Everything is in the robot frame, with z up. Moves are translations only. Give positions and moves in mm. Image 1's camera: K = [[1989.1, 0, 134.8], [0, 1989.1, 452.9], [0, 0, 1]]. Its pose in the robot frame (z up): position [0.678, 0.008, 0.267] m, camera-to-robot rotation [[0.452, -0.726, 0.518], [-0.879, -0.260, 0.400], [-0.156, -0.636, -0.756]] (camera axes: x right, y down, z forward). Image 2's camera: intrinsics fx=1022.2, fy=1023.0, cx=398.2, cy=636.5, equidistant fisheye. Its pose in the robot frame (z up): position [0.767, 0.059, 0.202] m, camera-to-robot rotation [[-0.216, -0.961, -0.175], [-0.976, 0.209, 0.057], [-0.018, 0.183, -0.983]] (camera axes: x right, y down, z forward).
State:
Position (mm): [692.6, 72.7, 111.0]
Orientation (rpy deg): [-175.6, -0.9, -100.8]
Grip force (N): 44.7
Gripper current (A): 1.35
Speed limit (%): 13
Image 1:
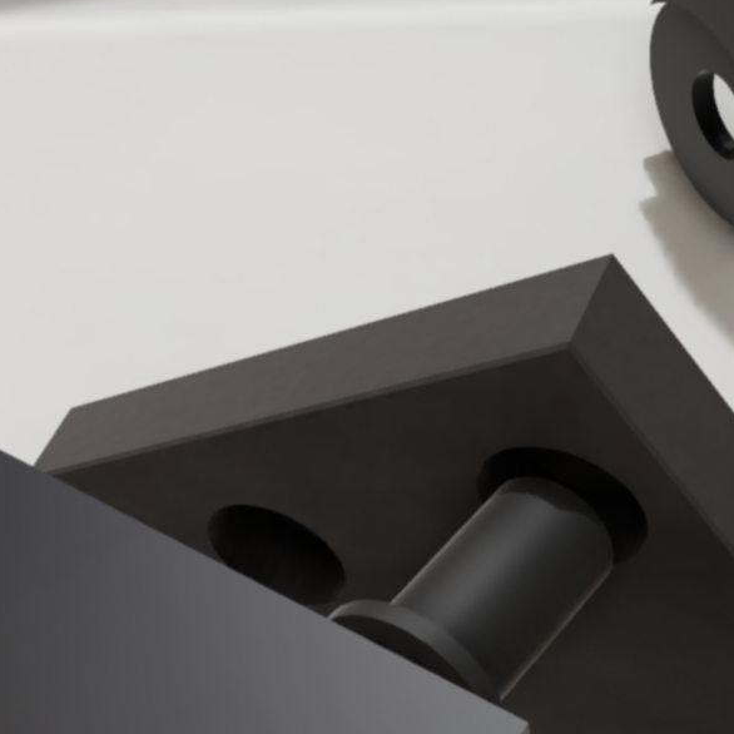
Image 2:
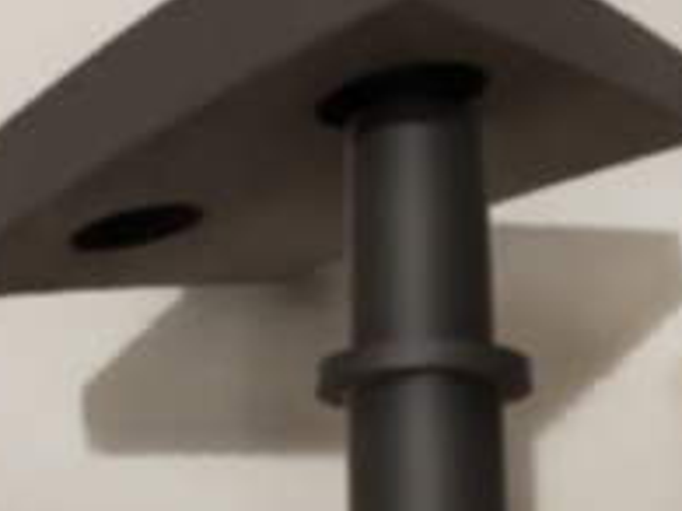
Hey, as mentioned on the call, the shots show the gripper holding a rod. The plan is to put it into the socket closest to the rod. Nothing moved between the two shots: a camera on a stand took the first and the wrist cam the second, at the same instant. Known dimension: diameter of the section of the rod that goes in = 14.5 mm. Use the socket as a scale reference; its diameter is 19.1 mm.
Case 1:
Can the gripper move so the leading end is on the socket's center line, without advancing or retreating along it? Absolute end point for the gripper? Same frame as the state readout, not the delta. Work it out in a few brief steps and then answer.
Now at [692.6, 72.7, 111.0]
Move by [0.0, 0.5, -0.8]
x: 692.6 + 0.0 = 692.6
y: 72.7 + 0.5 = 73.2
z: 111.0 - 0.8 = 110.2
Answer: [692.6, 73.2, 110.2]
